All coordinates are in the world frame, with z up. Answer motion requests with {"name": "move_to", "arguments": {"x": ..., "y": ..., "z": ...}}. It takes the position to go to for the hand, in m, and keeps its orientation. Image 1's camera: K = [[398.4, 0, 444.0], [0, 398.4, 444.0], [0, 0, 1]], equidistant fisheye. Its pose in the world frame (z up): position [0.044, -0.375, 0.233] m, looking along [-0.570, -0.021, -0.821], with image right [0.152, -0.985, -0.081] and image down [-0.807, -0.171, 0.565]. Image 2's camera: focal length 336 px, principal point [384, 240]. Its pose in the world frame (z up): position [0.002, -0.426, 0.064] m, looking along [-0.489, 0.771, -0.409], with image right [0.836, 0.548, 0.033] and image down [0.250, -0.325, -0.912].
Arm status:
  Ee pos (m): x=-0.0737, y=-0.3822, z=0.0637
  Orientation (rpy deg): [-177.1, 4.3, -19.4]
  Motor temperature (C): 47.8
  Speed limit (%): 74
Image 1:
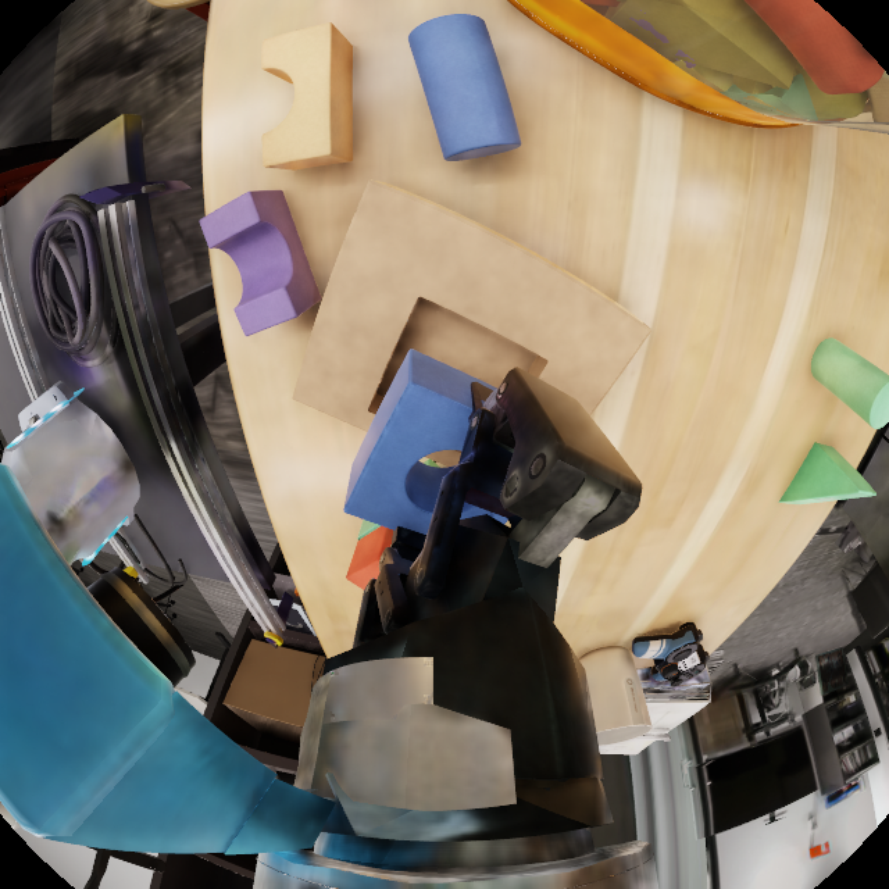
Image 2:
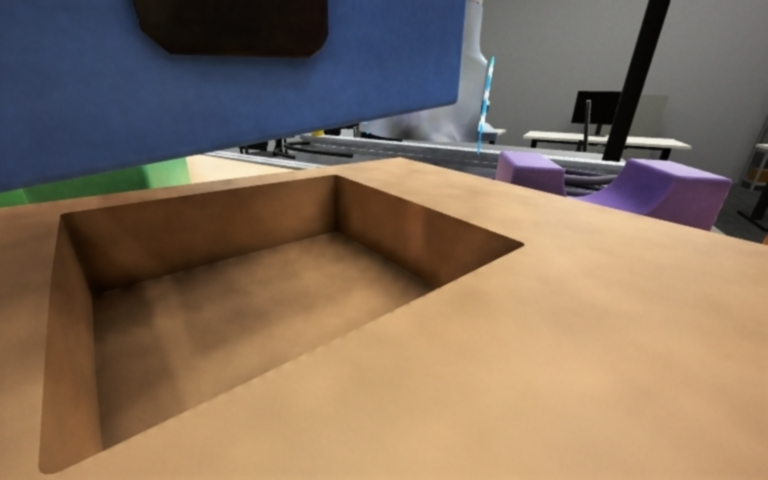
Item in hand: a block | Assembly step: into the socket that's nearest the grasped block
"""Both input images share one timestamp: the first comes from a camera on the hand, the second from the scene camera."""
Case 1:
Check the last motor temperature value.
47.8 C
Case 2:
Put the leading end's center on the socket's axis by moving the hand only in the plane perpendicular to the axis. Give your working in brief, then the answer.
Now at x=-0.0737, y=-0.3822, z=0.0637
Move by x=0.0182, y=-0.0005, z=0.0000
x: -0.0737 + 0.0182 = -0.0555
y: -0.3822 - 0.0005 = -0.3827
z: 0.0637 + 0.0000 = 0.0637
=> {"name": "move_to", "arguments": {"x": -0.0555, "y": -0.3827, "z": 0.0637}}
